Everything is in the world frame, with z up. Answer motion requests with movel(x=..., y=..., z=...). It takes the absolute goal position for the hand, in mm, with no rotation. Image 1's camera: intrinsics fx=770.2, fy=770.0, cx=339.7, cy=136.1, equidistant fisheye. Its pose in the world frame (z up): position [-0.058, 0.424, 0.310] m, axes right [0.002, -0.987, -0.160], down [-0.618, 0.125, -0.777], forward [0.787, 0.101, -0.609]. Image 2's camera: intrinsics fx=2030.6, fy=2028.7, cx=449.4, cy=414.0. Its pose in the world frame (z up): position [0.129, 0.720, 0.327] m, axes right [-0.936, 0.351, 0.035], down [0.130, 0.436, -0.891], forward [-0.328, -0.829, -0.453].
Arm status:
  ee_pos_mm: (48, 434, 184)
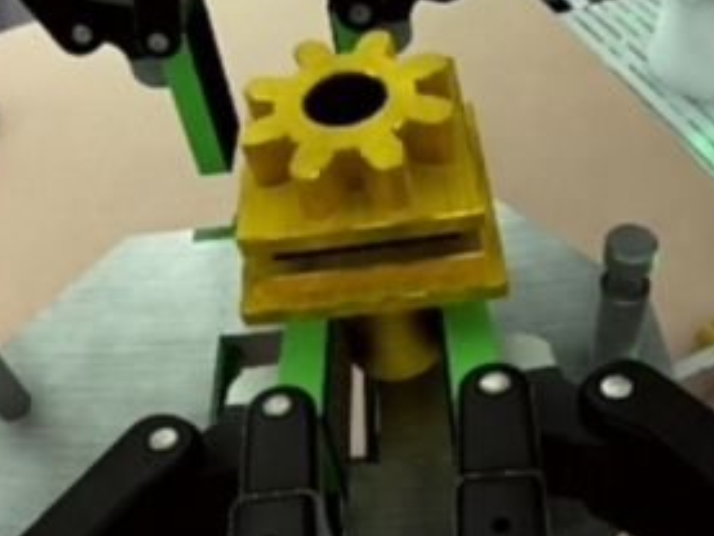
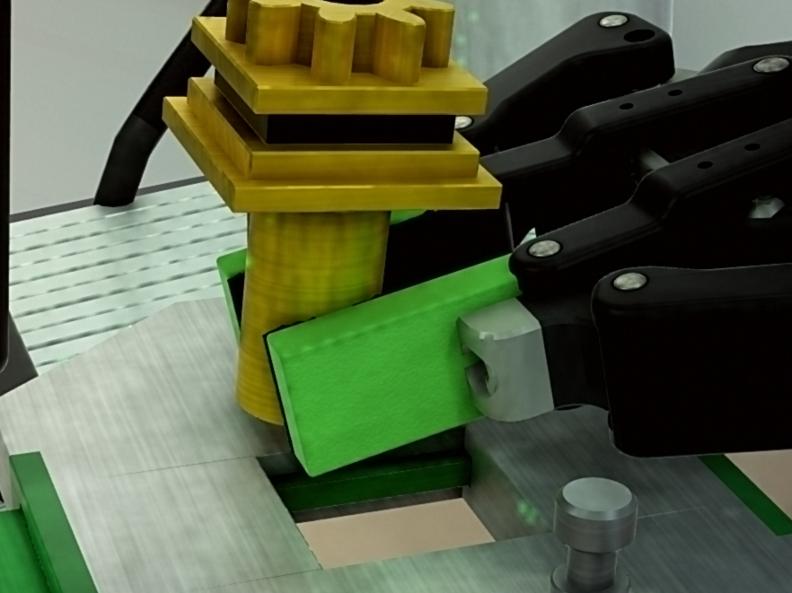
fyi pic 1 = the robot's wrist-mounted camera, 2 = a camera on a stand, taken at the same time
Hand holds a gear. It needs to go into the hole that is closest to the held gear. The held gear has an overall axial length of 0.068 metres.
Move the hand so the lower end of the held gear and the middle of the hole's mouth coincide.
movel(x=39, y=457, z=178)

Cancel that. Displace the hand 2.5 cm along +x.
movel(x=73, y=434, z=184)
